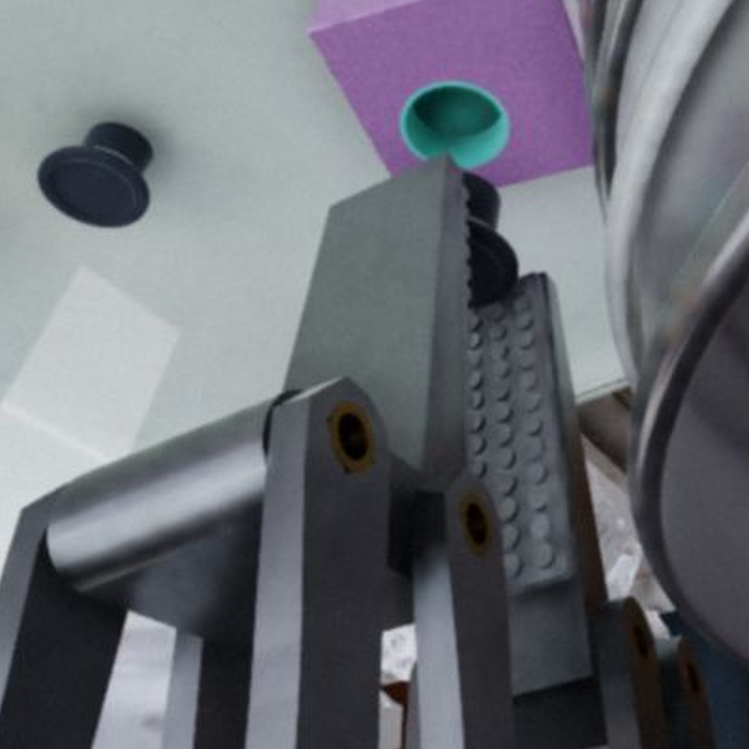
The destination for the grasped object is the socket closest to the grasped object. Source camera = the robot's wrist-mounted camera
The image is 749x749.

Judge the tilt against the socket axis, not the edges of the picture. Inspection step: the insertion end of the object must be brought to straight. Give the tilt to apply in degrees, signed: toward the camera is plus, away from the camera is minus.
-6°
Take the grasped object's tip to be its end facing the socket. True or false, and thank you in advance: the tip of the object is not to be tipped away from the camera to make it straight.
False
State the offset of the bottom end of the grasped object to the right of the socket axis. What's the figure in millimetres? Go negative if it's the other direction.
2.2
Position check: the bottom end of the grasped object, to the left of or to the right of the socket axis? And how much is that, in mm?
Right, 2.2 mm
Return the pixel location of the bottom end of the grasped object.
(458, 199)
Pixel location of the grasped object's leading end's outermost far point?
(455, 226)
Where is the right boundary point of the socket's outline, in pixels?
(503, 132)
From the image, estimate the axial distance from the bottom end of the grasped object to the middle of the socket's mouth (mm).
22.2 mm
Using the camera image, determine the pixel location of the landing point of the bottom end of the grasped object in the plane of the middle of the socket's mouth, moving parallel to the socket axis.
(465, 128)
